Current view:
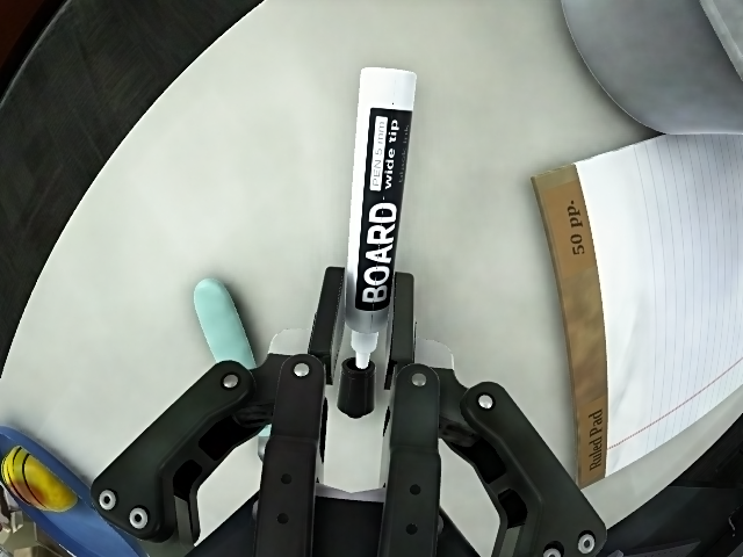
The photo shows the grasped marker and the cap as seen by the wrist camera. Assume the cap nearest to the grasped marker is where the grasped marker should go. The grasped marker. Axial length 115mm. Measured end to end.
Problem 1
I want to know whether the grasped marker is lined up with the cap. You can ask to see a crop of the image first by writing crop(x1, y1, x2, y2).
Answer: crop(310, 290, 430, 410)
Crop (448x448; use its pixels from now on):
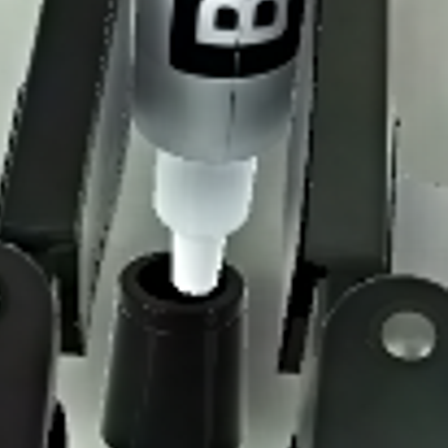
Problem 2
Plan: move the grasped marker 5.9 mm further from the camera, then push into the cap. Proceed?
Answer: Not yet. Tilt the grasped marker's tail end 13° further from the camera, pivoting on its leading end. Then make that move, and guide it straight in.
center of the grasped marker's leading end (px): (194, 284)
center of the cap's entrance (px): (182, 279)
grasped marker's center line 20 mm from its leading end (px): (206, 148)
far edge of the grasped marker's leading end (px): (195, 269)
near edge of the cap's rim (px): (180, 303)
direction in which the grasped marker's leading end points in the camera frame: [-0.08, 0.87, 0.48]
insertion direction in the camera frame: [-0.08, 0.96, 0.27]
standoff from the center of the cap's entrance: 2.9 mm
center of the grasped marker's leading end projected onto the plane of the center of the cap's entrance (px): (192, 305)
